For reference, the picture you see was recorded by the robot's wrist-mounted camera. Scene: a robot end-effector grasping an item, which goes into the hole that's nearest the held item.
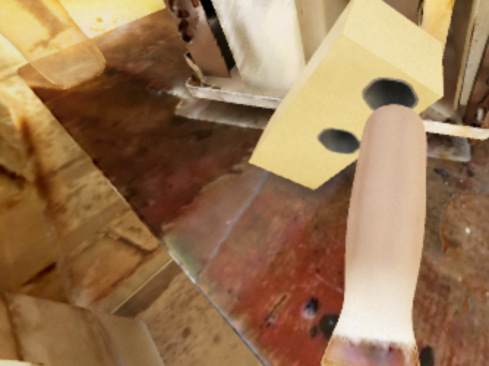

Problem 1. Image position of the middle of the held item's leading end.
x=396, y=114

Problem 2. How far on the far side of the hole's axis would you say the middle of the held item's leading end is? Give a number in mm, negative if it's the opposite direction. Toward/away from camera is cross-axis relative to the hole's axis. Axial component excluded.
-20

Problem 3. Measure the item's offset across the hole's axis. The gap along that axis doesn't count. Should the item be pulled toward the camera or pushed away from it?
pushed

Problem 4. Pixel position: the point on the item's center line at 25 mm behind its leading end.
x=392, y=157

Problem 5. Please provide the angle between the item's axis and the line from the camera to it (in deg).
55

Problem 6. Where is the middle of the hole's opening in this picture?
x=389, y=97

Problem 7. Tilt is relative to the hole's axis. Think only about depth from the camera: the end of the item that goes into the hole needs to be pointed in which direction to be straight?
Away from the camera

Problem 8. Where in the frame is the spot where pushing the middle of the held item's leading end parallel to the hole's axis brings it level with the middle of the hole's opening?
x=400, y=76
